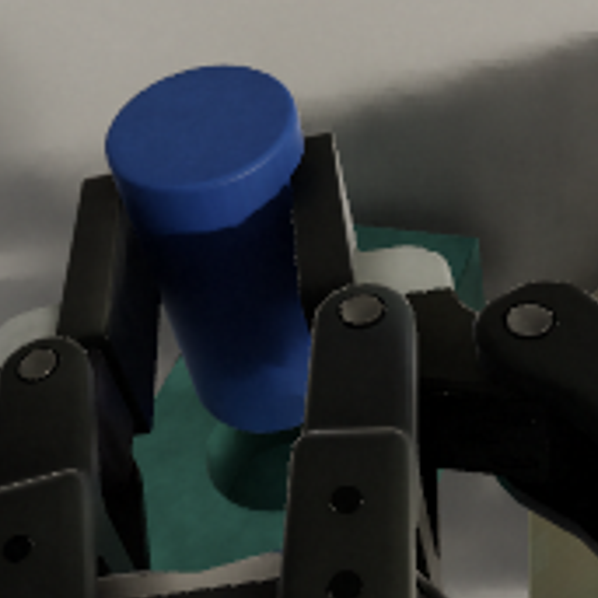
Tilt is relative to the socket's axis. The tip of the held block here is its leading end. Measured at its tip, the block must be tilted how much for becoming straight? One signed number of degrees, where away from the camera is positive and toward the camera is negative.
-5°
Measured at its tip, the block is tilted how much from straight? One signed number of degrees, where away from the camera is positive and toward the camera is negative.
+5°
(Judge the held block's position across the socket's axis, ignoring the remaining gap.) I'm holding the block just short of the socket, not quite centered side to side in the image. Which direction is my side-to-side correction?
Leftward.
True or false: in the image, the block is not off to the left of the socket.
True
